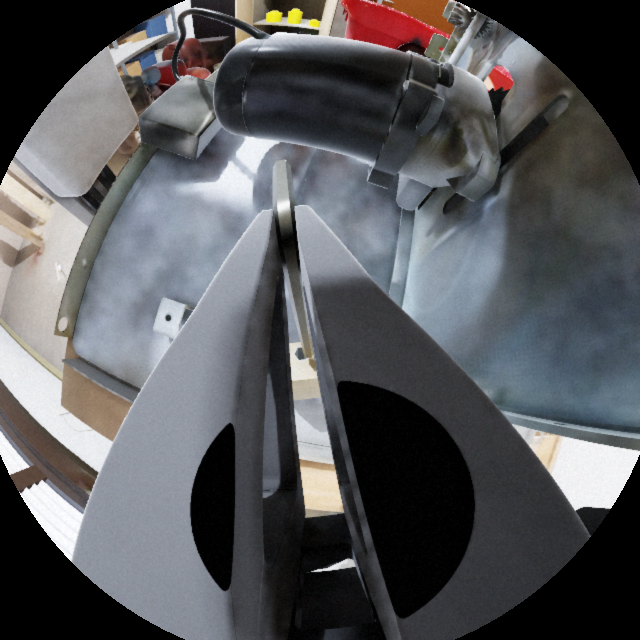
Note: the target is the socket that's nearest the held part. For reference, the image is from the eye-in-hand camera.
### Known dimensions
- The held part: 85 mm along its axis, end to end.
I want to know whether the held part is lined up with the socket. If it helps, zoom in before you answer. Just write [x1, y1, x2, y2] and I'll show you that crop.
[260, 300, 360, 400]
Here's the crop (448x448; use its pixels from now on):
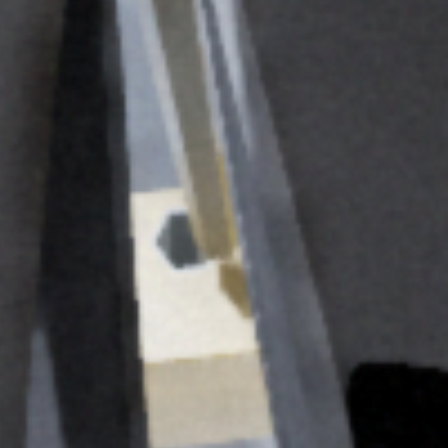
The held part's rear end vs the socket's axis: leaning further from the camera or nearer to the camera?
Nearer
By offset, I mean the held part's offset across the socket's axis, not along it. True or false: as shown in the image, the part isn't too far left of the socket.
True
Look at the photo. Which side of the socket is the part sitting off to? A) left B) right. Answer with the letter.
B
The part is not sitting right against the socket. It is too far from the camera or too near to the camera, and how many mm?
Too near to the camera, by 3.1 mm.
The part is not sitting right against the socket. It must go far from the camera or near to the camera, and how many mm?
Far from the camera, by 3.1 mm.
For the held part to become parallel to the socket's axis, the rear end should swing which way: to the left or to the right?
Right
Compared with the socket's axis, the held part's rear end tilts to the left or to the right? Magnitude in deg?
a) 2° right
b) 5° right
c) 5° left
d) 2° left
c
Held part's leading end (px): [218, 239]
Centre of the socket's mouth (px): [186, 239]
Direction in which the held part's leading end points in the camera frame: [0.02, 0.47, 0.88]
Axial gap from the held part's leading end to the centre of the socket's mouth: 7.2 mm
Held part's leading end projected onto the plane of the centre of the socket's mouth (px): [217, 263]
